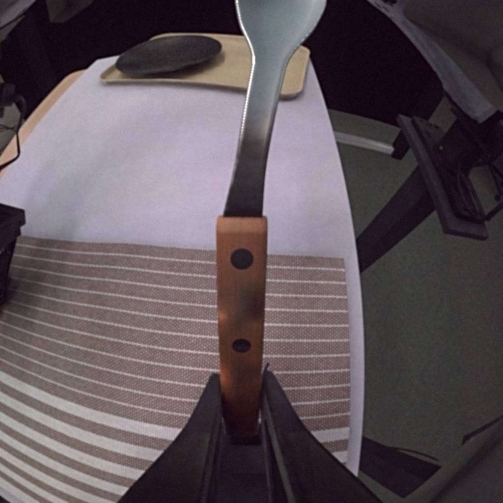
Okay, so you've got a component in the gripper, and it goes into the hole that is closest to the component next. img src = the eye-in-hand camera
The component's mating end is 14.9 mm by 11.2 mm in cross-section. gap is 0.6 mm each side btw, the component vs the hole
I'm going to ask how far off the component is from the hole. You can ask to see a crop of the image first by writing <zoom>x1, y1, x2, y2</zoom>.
<zoom>140, 283, 360, 503</zoom>
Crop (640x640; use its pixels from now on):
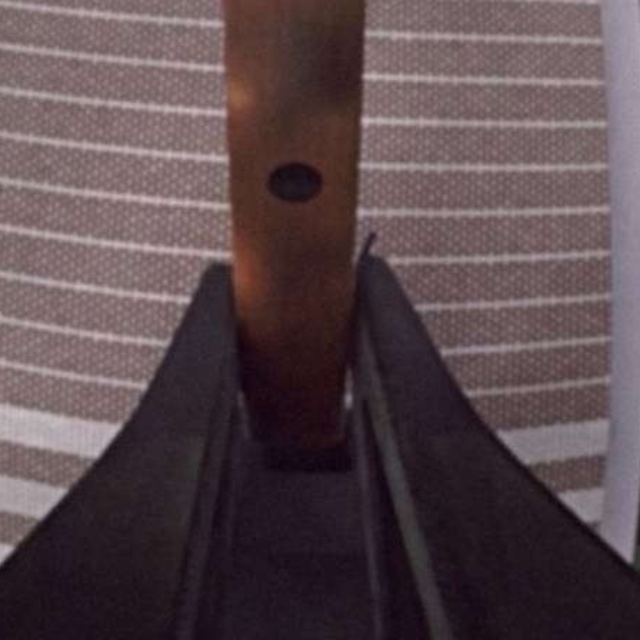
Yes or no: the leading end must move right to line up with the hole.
Yes
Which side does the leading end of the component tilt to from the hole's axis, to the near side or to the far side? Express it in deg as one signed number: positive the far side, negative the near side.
13
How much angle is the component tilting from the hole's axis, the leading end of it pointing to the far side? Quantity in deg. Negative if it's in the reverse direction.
13
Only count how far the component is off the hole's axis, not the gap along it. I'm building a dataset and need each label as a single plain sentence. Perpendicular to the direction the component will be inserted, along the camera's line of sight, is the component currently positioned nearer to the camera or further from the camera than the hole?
It is positioned nearer to the camera.
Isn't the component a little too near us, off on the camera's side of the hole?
Yes
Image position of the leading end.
(293, 422)
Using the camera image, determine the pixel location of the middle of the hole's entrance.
(306, 447)
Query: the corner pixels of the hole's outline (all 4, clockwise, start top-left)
(262, 421), (350, 423), (354, 473), (258, 471)
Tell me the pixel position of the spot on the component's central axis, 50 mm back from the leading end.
(299, 211)
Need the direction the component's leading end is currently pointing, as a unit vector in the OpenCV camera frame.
[-0.04, 0.93, 0.36]
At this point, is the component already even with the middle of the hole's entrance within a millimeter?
No
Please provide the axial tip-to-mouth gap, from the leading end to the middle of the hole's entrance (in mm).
15 mm
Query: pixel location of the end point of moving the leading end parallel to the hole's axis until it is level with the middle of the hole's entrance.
(292, 476)
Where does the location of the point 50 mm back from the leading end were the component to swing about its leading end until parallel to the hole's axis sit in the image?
(301, 155)
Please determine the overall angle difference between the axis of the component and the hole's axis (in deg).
13°
